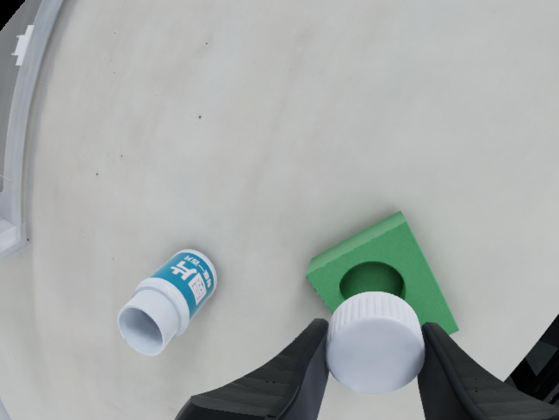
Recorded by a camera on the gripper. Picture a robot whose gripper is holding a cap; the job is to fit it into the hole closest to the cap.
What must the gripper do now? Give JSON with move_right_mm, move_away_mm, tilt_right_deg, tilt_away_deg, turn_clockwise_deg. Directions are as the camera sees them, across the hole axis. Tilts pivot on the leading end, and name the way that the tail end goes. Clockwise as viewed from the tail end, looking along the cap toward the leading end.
{"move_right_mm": 0.7, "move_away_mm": 10.4, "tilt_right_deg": 1, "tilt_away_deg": 1, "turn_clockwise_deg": 0}
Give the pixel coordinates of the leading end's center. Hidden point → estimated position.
[374, 331]
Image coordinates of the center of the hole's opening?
[372, 292]
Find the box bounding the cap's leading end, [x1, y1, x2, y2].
[329, 290, 419, 366]
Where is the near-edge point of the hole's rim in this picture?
[369, 261]
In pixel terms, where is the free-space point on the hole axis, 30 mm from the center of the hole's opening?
[374, 322]
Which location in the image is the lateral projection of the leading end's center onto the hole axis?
[377, 351]
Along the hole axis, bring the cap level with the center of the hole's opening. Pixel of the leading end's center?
[369, 275]
